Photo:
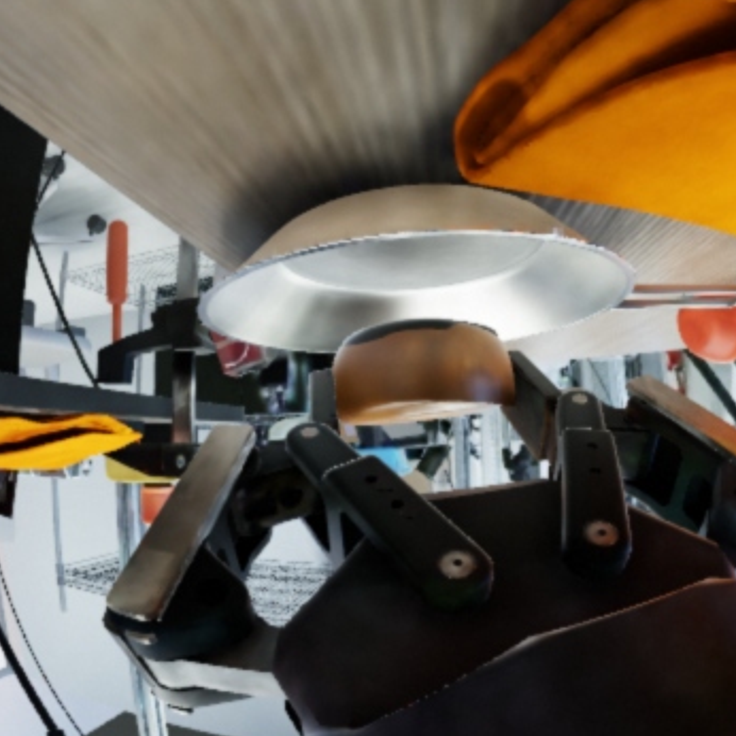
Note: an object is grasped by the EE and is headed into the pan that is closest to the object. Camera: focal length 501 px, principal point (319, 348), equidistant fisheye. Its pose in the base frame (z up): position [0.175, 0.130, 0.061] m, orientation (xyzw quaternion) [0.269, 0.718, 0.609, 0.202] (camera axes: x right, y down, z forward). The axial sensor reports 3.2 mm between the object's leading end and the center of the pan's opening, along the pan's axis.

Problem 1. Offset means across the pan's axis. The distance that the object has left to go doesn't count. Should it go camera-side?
Yes.

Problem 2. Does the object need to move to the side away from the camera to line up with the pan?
No

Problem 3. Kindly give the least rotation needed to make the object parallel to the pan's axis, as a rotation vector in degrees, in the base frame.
[-1, 2, 0]

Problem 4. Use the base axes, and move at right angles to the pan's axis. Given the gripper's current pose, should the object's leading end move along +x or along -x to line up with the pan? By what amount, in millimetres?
-x, 5 mm

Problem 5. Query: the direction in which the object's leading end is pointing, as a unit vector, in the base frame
[0.03, 0.02, -1.00]

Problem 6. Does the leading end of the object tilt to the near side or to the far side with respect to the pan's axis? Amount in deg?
Far side, 2 deg
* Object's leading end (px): (418, 332)
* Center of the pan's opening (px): (418, 316)
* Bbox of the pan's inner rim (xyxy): [208, 237, 623, 351]
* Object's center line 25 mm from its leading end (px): (425, 406)
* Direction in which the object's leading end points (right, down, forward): [-0.05, -0.98, 0.21]
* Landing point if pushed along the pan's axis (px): (418, 322)
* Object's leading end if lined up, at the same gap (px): (419, 326)
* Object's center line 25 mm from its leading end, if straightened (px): (424, 406)
